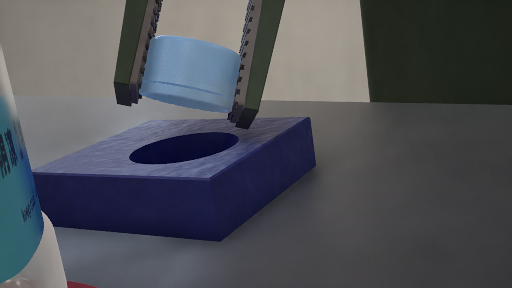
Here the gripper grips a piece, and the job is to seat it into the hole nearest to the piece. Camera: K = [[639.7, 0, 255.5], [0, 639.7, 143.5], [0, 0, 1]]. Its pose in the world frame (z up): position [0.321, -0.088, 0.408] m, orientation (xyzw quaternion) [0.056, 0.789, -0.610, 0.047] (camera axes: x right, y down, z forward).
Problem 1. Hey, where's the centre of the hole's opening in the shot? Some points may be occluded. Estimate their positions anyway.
[184, 147]
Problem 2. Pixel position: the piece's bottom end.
[185, 103]
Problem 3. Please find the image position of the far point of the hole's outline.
[182, 135]
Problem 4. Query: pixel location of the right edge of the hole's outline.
[238, 137]
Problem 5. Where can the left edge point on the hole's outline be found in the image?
[129, 156]
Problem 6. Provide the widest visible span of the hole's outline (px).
111 px
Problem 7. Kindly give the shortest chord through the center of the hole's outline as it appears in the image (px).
26 px
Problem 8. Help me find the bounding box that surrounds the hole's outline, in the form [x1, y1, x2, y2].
[129, 132, 238, 164]
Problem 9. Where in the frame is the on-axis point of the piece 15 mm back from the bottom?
[194, 58]
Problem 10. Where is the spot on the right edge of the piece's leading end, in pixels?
[232, 112]
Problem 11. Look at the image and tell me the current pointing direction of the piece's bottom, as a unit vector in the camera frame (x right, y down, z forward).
[-0.19, 0.98, -0.05]
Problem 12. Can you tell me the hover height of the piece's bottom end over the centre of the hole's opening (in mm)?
14.6 mm
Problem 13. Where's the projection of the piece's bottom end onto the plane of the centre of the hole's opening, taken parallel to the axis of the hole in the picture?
[193, 145]
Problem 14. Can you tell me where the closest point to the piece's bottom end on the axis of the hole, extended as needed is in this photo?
[176, 104]
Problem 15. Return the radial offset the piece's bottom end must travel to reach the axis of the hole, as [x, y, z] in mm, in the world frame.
[3.0, 0.5, 0.0]
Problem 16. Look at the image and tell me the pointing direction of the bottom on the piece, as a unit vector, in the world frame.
[0.33, 0.29, -0.90]
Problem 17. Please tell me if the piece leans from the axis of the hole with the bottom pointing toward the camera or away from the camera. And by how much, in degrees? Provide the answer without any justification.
toward, 16°
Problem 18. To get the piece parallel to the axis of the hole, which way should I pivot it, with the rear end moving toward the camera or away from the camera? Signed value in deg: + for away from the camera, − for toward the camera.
-16
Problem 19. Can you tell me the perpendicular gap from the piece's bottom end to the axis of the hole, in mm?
3.0 mm
